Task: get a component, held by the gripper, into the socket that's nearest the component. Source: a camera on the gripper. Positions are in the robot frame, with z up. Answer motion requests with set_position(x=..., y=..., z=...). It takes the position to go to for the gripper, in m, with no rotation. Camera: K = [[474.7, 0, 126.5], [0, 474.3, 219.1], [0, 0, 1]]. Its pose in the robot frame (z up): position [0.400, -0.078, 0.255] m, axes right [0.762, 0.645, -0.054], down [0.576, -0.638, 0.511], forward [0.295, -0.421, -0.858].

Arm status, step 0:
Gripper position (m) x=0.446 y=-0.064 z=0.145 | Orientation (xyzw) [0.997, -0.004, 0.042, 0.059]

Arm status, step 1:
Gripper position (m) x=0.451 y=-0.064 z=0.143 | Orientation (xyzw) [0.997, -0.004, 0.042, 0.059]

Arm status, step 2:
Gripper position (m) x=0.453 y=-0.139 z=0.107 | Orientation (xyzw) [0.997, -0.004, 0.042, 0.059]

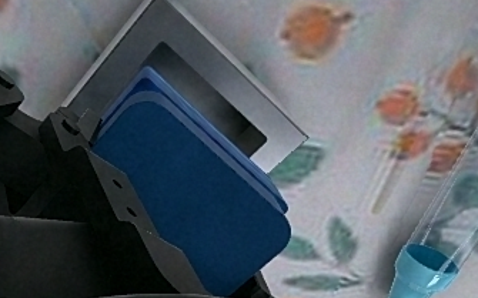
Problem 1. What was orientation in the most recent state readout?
[0.997, -0.004, 0.042, 0.059]
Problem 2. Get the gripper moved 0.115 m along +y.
set_position(x=0.453, y=-0.024, z=0.107)
